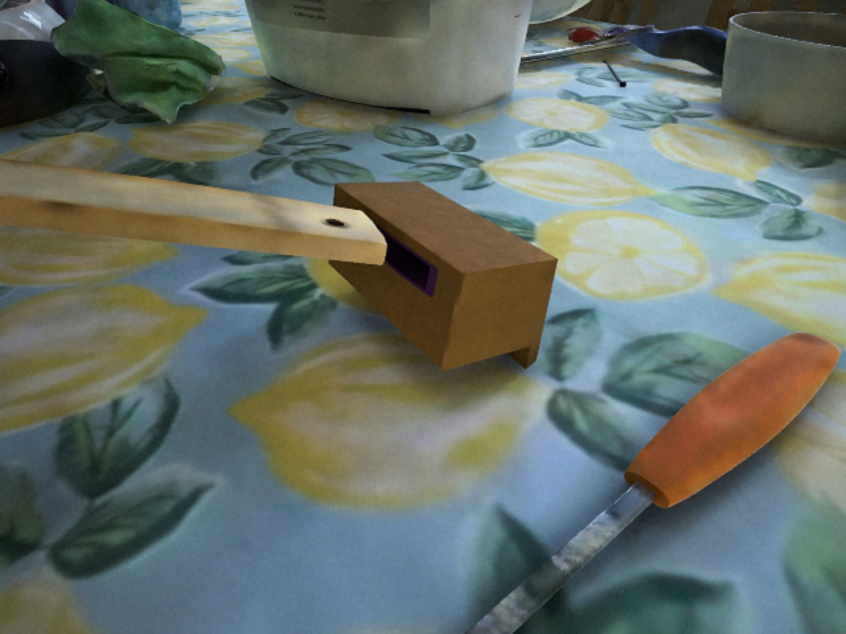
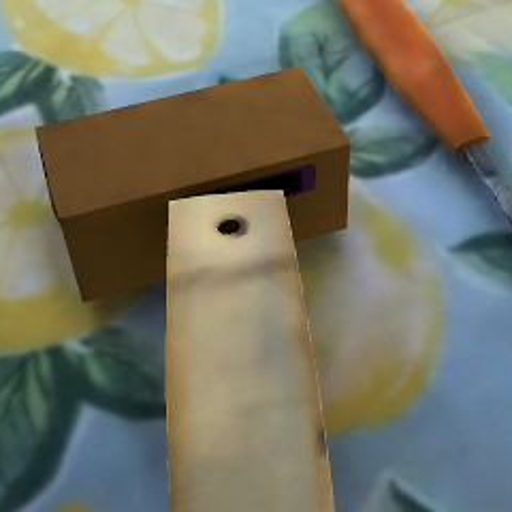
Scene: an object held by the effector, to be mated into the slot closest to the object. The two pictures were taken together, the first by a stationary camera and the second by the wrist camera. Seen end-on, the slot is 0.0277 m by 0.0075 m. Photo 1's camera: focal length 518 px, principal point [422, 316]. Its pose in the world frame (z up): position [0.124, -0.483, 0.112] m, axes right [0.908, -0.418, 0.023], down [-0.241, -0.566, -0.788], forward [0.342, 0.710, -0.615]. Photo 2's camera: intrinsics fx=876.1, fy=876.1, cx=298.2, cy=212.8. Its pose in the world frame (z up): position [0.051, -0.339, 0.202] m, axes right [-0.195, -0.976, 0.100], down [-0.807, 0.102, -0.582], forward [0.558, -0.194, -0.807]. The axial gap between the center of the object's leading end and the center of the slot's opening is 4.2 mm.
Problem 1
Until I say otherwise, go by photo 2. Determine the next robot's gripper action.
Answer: Tilt the object's back end 11.3° right and 10.4° away from the camera, pivoting on its leading end. Shift the object 5.6 mm right and 5.4 mm away from the camera. Then push it straight in.

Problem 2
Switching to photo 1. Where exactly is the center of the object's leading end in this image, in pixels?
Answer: [376, 237]

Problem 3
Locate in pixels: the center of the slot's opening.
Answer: [399, 258]

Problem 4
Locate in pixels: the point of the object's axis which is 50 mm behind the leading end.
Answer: [181, 211]

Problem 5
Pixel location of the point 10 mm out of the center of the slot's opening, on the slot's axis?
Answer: [368, 261]

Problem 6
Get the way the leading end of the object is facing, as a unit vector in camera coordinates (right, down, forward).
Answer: [0.90, 0.06, 0.44]

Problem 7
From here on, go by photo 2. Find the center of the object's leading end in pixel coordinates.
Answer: [224, 202]

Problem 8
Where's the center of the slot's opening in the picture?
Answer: [247, 195]

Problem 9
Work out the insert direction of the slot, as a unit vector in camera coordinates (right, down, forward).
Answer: [-0.36, -0.65, 0.67]

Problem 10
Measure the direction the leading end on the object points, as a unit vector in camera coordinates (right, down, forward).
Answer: [-0.12, -0.60, 0.79]

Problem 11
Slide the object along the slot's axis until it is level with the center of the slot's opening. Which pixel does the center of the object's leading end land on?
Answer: [219, 190]

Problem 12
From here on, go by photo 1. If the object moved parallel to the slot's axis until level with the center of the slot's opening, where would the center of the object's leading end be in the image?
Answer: [389, 236]

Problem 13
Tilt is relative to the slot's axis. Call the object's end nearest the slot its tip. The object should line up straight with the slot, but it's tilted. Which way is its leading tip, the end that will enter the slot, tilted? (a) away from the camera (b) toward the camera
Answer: b

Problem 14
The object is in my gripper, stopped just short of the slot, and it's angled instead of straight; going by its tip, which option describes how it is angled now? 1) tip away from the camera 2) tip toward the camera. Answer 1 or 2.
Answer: 2
